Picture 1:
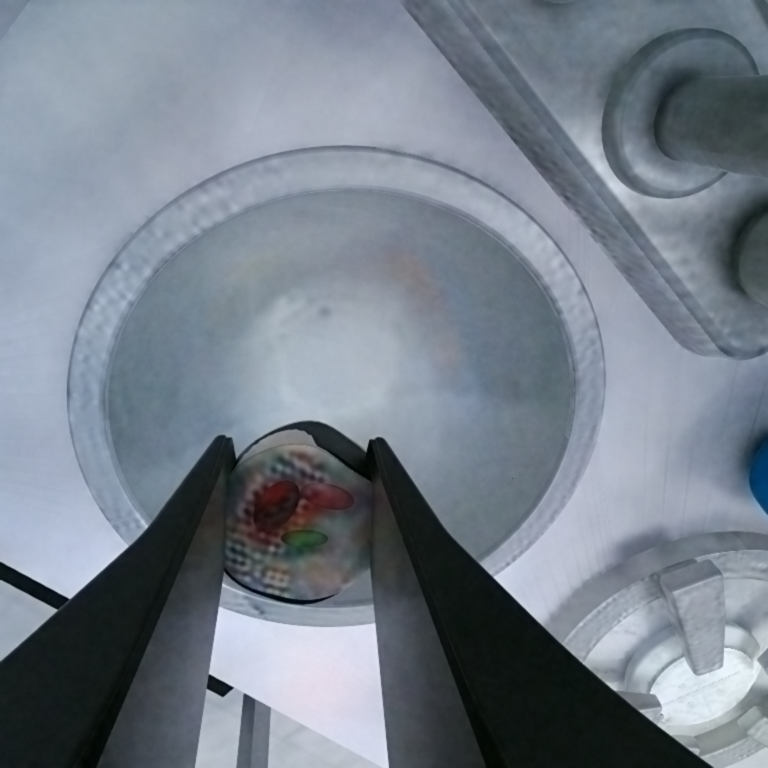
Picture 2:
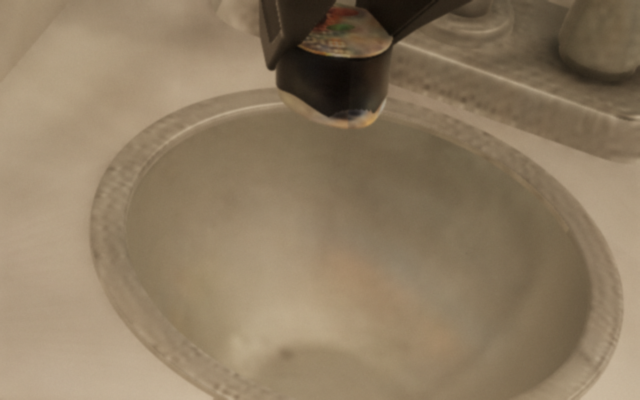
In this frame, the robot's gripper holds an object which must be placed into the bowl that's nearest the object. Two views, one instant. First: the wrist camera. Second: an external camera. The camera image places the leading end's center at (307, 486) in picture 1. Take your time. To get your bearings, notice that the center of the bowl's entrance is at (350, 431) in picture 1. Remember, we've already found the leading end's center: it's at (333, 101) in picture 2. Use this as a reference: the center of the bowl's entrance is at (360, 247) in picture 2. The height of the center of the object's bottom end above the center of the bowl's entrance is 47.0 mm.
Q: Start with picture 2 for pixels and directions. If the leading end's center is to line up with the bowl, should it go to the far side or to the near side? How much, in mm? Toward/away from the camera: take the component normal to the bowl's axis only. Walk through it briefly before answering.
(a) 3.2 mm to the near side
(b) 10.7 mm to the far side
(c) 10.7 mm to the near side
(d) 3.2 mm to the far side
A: Picture 2: leading end at (333, 101), bowl at (360, 247)
Picture 1: leading end at (307, 486), bowl at (350, 431)
Let g be the gap along the axis, d the offset away from picture 2's camera, and s the offset to the right in picture 2
s ≈ -17.8 mm
In picture 2 it looks 38.6 mm out along the axis: 0.78 g + 0.63 d + 0.01 s = 38.6
In picture 1 it looks 10.8 mm out along the axis: 0.49 g - 0.66 d + 0.57 s = 10.8
Solving: g = 47.1 mm, d = 3.2 mm
Answer: a
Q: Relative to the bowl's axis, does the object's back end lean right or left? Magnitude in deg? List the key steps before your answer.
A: Leading end at (333, 101)
20 mm back along its center line: (343, 40)
If it were straight, that would be at (346, 44)
The difference has a component of 4.3 px left
At about 3.56 px/mm, that's 4.3 / 3.56 = 1.2 mm
Its back end leans asin(1.2 / 20) = 3° that way, so its leading end points right
Answer: 3 degrees left
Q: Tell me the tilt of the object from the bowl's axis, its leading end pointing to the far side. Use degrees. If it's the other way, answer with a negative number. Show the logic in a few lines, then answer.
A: If it were straight, the object would be seen about 54° from end-on
It's seen about 60° from end-on
Its back end leans 60 - 54 = 6° to the far side, so its leading end points to the near side
Answer: -6
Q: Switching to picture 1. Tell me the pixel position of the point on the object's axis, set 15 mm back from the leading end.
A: (307, 521)
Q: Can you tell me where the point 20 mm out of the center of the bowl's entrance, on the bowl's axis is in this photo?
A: (355, 467)
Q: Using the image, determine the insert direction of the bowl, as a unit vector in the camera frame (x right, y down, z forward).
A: [-0.12, -0.42, 0.90]
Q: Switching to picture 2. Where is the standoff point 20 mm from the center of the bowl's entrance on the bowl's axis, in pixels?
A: (374, 195)
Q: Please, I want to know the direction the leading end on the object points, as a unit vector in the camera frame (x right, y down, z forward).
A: [-0.14, 0.84, 0.53]
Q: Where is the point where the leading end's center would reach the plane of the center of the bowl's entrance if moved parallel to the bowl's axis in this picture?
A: (304, 226)
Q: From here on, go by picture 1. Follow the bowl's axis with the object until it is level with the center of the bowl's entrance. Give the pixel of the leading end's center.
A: (306, 394)
